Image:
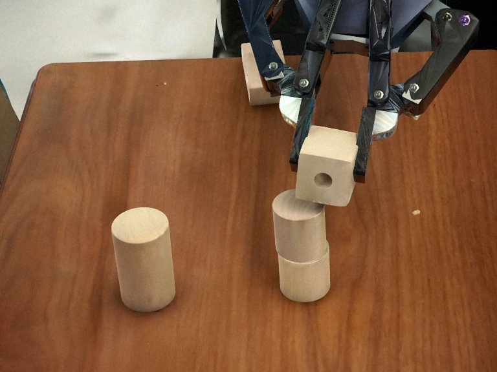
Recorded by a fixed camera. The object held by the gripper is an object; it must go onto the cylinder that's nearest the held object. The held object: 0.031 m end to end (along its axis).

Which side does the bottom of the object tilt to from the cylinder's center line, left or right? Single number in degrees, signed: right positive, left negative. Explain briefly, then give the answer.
Bottom at (326, 189)
30 mm back along its center line: (330, 143)
If it were straight, that would be at (324, 144)
The difference has a component of 6.2 px right
At about 1.88 px/mm, that's 6.2 / 1.88 = 3.3 mm
Its tail end leans asin(3.3 / 30) = 6° that way, so its bottom points left
Answer: -6
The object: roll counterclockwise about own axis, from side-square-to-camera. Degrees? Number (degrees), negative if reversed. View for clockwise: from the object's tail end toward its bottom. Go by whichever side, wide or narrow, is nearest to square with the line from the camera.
-8
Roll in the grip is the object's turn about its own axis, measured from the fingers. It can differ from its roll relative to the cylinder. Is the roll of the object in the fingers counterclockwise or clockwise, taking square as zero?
clockwise
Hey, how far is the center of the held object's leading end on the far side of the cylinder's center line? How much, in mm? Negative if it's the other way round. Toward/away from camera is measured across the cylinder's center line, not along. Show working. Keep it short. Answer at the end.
Bottom at (326, 189), cylinder at (298, 204)
Gap along the axis ≈ 7.7 mm
Pushed straight on, it lands at (326, 200)
Its miss has a component of 2.6 px away from the camera
Scale that way ≈ 1.12 px/mm
Offset = 2.6 / 1.12 = 2.3 mm
Answer: 2.3
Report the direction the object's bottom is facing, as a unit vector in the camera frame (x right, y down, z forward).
[-0.05, 0.81, 0.59]
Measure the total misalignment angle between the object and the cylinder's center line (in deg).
6 degrees
